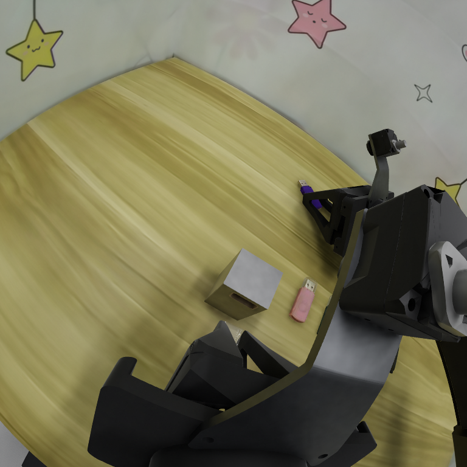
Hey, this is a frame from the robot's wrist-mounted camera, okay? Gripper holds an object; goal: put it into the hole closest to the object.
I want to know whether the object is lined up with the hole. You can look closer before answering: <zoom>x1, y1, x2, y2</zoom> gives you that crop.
<zoom>180, 270, 280, 370</zoom>
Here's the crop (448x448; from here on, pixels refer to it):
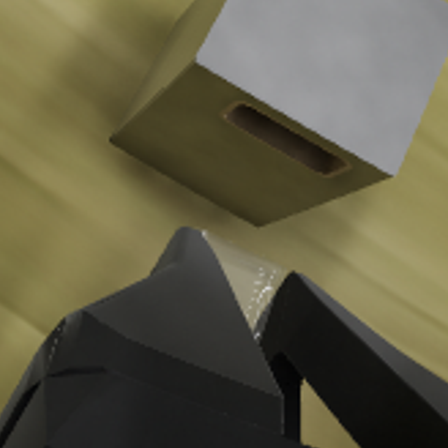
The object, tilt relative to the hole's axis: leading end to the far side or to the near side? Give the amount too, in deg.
Far side, 2 degrees
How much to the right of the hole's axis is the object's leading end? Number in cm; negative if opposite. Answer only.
0.06
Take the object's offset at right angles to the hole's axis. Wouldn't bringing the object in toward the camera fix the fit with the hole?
No
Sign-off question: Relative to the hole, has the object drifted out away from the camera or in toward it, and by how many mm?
In toward the camera, 2.0 mm
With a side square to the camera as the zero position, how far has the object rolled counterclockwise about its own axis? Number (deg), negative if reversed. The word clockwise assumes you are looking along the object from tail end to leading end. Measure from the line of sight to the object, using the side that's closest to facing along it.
-23
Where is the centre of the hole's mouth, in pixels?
(284, 140)
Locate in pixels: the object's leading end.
(234, 250)
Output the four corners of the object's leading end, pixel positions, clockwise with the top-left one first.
(178, 231), (198, 226), (290, 267), (267, 272)
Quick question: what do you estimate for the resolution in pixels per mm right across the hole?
6.1
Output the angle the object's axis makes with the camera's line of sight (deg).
75 degrees
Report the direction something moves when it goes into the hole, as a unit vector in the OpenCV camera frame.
[0.43, -0.72, 0.54]
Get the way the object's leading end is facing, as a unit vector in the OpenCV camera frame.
[0.31, -0.75, 0.58]
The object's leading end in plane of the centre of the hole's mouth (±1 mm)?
No
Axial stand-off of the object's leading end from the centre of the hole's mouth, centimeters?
2.10 cm
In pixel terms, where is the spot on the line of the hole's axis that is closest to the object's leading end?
(229, 251)
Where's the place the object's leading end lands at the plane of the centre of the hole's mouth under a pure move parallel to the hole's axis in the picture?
(289, 138)
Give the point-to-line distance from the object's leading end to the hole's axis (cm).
0.21 cm
